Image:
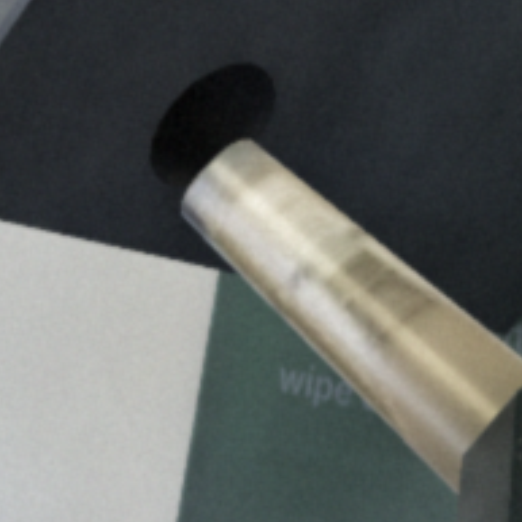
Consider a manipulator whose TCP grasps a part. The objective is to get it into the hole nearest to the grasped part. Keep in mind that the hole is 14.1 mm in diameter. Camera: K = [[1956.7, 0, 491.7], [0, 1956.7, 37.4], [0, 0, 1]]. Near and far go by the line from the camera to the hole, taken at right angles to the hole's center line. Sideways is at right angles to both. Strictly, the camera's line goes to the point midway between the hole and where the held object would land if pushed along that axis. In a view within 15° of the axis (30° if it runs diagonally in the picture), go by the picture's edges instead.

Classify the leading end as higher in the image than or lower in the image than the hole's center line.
lower
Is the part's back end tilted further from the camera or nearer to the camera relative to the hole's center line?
further
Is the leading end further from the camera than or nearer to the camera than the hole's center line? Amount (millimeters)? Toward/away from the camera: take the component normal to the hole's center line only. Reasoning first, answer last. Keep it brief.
Leading end at [214, 176], hole at [214, 126]
Gap along the axis ≈ 7.5 mm
Pushed straight in, it lands at [167, 128]
Its miss has a component of 31.5 px nearer to the camera
Scale that way ≈ 6.47 px/mm
Offset = 31.5 / 6.47 = 4.9 mm
Answer: 4.9 mm nearer
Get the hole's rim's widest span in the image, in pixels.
153
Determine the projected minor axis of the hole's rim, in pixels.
89
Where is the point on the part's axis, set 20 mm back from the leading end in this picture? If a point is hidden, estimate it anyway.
[379, 324]
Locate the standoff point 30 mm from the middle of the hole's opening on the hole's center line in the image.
[416, 326]
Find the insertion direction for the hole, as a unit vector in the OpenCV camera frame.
[-0.65, -0.55, 0.53]
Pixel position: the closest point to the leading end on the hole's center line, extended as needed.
[261, 173]
